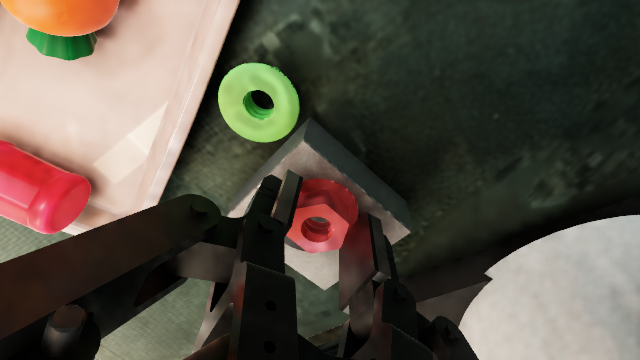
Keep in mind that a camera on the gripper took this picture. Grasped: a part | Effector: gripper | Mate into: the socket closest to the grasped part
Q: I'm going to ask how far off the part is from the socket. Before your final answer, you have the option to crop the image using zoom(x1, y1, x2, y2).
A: zoom(200, 80, 420, 300)
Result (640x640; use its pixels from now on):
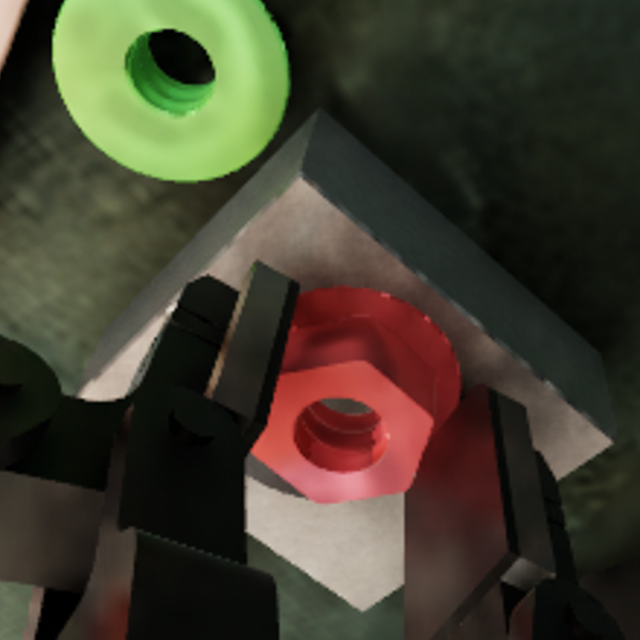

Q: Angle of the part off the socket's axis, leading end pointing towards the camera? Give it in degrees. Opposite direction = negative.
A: -2

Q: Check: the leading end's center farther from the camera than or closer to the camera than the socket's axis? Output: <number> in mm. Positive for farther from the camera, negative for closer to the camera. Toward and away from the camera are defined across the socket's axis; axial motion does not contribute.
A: -6.7
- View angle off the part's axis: 36 degrees
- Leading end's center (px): (348, 380)
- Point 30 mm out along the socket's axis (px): (295, 553)
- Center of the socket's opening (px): (322, 407)
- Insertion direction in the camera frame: [0.09, -0.53, 0.84]

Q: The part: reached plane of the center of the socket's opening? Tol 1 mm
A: Yes

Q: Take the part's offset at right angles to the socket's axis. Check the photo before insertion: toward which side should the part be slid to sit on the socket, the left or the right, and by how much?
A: The left, 3.2 mm

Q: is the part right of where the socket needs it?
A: yes
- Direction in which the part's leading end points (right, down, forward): [0.09, -0.51, 0.86]
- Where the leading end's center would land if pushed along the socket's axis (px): (349, 376)
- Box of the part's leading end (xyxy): [239, 284, 460, 466]
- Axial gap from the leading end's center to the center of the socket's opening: 1.0 mm
